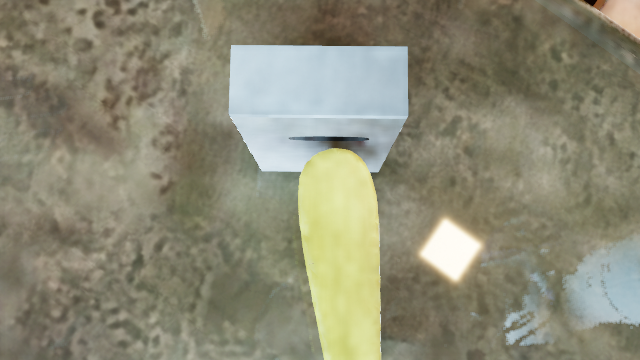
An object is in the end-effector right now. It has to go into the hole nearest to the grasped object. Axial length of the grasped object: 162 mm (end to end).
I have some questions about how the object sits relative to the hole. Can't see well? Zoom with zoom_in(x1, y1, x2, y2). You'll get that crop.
zoom_in(200, 60, 500, 360)
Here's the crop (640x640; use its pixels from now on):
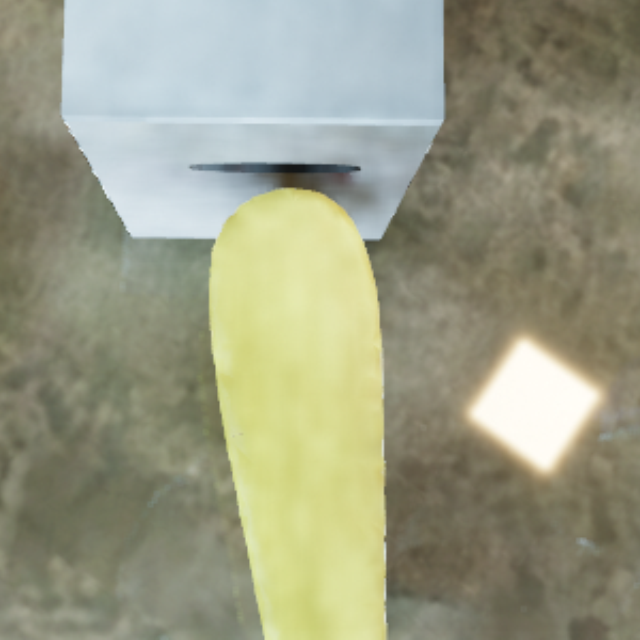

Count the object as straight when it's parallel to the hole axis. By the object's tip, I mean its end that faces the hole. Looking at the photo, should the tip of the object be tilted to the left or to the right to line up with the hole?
To the right.

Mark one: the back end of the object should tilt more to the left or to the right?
left
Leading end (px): (280, 189)
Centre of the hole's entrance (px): (275, 168)
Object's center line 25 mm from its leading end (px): (304, 375)
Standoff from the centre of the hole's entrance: 3 mm
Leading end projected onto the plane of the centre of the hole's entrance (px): (280, 168)
